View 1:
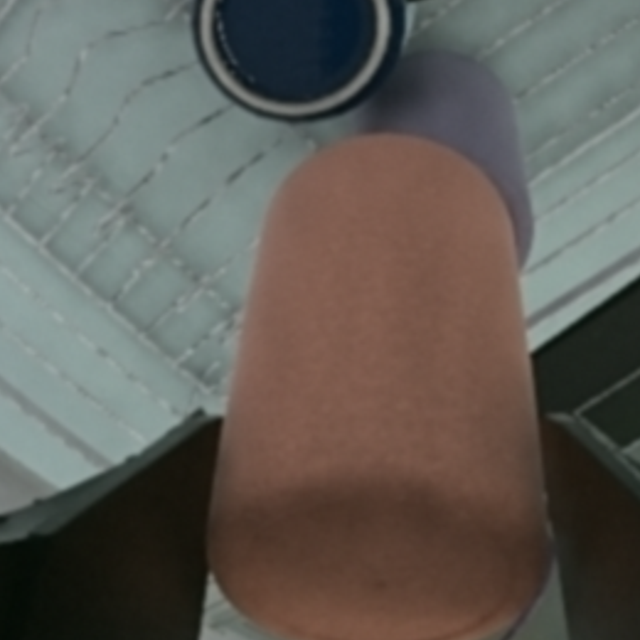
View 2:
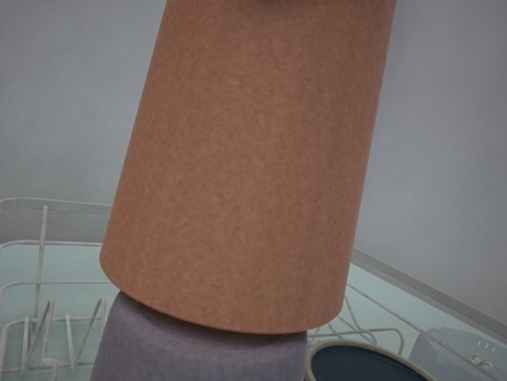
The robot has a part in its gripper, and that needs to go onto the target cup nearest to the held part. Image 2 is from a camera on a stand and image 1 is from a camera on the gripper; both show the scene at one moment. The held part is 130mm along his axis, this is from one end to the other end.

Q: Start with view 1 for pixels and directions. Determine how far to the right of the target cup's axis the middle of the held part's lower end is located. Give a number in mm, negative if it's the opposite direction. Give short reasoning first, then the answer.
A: Leading end at (386, 255), target cup at (448, 241)
Gap along the axis ≈ 4.3 mm
Pushed straight on, it lands at (387, 249)
Its miss has a component of 61.3 px left
Scale that way ≈ 2.89 px/mm
Offset = 61.3 / 2.89 = 21.2 mm
So: -21.2

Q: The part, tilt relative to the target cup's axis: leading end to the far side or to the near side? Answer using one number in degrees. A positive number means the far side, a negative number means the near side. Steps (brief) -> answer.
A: Leading end at (386, 255)
50 mm back along its center line: (383, 339)
If it were straight, that would be at (381, 340)
The difference has a component of 1.2 px to the near side
At about 2.93 px/mm, that's 1.2 / 2.93 = 0.4 mm
Its tail end leans asin(0.4 / 50) = 0° that way
So: 0

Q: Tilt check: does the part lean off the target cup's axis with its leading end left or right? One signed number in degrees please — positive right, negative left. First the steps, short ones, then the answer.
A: Leading end at (386, 255)
50 mm back along its center line: (383, 339)
If it were straight, that would be at (381, 340)
The difference has a component of 2.0 px right
At about 3.6 px/mm, that's 2.0 / 3.6 = 0.6 mm
Its tail end leans asin(0.6 / 50) = 1° that way, so its leading end points left
So: -1

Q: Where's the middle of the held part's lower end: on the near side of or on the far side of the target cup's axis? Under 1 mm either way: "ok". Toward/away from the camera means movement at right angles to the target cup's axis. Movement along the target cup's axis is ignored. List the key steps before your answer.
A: View 1: leading end at (386, 255), target cup at (448, 241)
View 2: leading end at (224, 268), target cup at (215, 304)
Let g be the gap along the axis, d the offset away from view 1's camera, and s the offset to the right in view 1
s ≈ -21.2 mm
In view 1 it looks 2.3 mm out along the axis: 0.46 g + 0.88 d + 0.09 s = 2.3
In view 2 it looks 13.0 mm out along the axis: 0.9 g + 0.07 d - 0.42 s = 13.0
Solving: g = 4.4 mm, d = 2.5 mm
So: far side
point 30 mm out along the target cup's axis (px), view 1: (453, 285)
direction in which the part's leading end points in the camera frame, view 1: [-0.01, -0.60, 0.80]
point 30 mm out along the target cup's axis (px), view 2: (234, 212)
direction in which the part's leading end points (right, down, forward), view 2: [-0.22, 0.96, 0.15]
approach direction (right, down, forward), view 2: [-0.21, 0.97, 0.14]
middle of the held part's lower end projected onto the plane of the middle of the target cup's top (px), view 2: (222, 279)

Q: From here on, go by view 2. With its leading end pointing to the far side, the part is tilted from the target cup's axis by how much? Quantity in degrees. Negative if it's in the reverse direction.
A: 1

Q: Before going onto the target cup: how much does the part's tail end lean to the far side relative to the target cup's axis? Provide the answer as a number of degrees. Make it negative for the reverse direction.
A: -1
